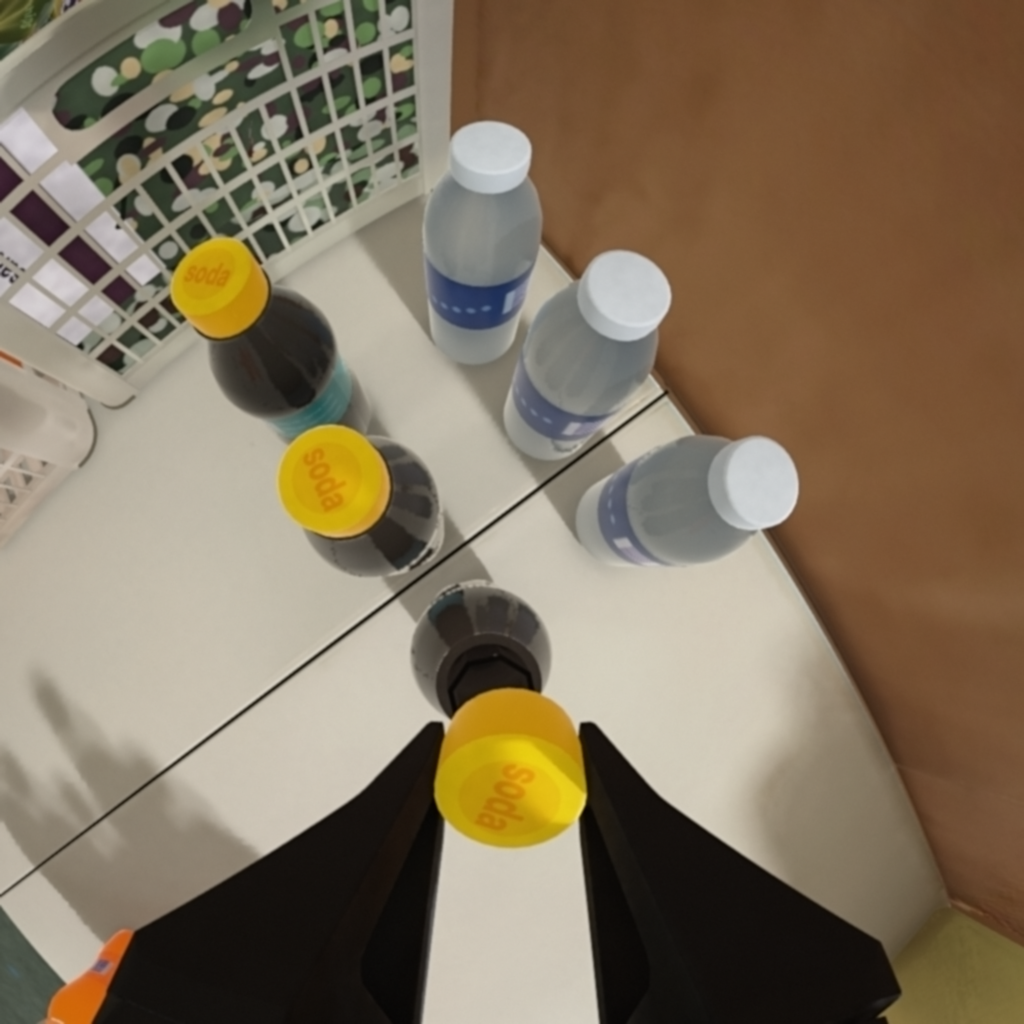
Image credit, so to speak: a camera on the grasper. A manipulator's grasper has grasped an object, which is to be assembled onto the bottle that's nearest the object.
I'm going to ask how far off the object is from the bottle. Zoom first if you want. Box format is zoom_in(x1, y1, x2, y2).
zoom_in(440, 600, 670, 830)
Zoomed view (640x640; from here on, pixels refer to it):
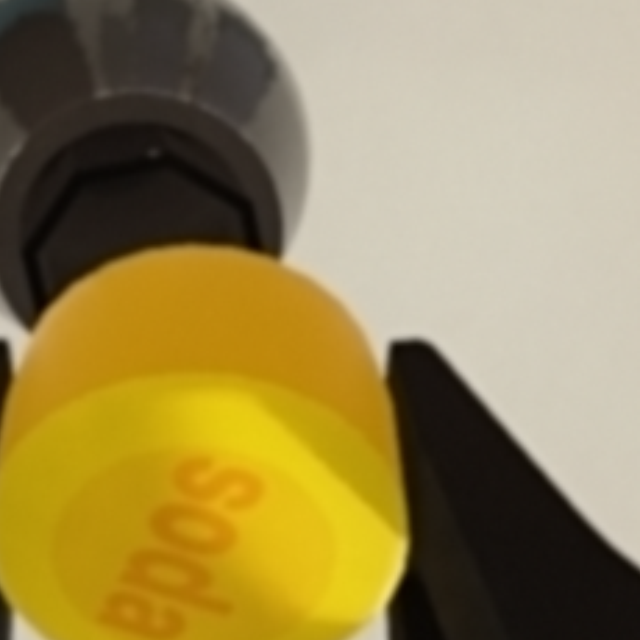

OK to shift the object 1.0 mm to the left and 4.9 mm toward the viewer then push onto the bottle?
Not yet. Tilt the object's rear end 10 degrees to the right and 11 degrees toward the viewer, pivoting on its leading end. Then make that move, and slide it straight on.
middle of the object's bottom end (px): [199, 404]
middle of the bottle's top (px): [146, 273]
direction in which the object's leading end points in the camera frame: [0.01, -0.13, 0.99]
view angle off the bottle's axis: 15 degrees

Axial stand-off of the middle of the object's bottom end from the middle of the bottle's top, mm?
Can't tell exactly from nearly end-on: about 13 to 28 mm. A side view would help.
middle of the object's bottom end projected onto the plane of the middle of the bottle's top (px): [172, 318]
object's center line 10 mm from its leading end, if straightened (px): [214, 451]
